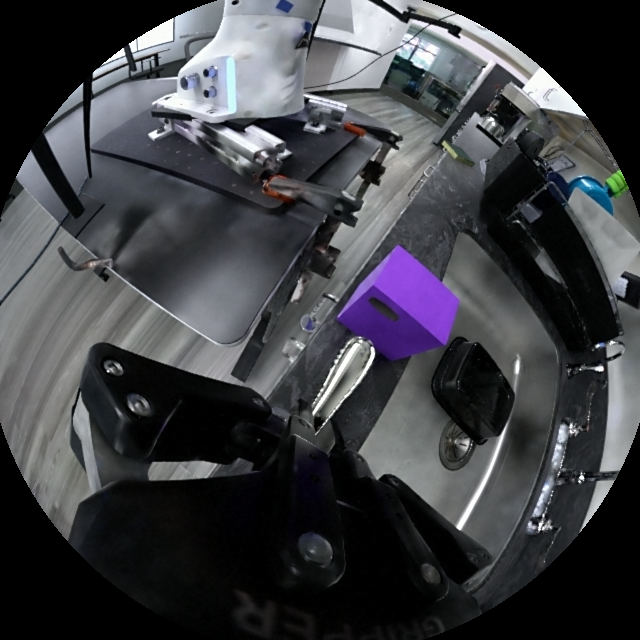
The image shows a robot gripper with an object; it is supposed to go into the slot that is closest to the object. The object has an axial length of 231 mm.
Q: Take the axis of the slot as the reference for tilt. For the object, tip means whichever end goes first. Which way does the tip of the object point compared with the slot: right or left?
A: Right
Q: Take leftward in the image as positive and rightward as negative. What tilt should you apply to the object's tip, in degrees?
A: 2°
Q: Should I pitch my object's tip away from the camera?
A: Yes.
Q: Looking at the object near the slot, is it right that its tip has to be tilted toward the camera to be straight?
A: No
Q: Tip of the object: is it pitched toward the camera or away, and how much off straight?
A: Toward, 4°
